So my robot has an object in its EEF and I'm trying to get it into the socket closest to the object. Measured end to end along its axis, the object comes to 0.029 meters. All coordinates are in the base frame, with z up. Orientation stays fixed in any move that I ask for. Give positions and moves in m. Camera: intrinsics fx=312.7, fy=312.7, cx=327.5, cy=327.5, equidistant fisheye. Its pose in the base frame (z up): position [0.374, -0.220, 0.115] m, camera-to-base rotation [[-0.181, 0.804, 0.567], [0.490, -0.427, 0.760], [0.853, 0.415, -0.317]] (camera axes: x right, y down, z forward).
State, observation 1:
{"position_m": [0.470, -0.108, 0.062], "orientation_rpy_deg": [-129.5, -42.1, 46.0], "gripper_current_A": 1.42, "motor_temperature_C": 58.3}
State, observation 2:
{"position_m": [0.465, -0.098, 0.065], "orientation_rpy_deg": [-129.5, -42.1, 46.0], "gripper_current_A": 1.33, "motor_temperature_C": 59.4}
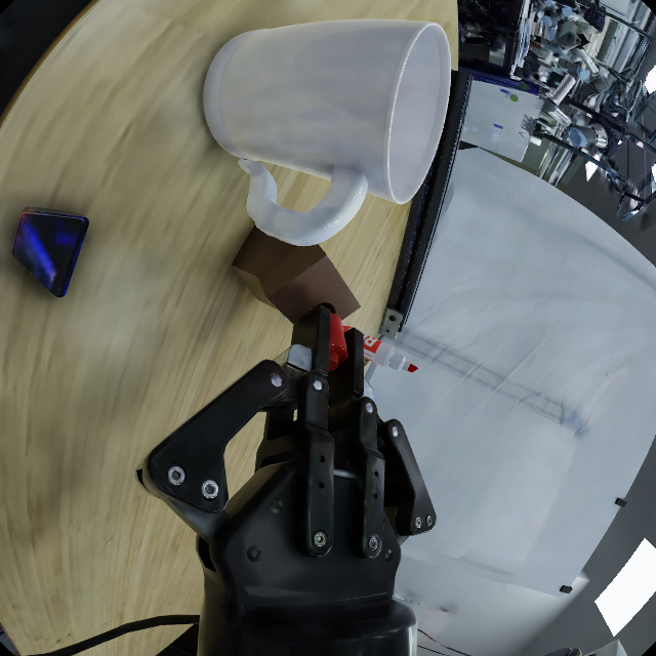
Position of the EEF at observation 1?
[0.470, -0.108, 0.062]
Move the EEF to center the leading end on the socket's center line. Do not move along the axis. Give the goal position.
[0.467, -0.097, 0.065]
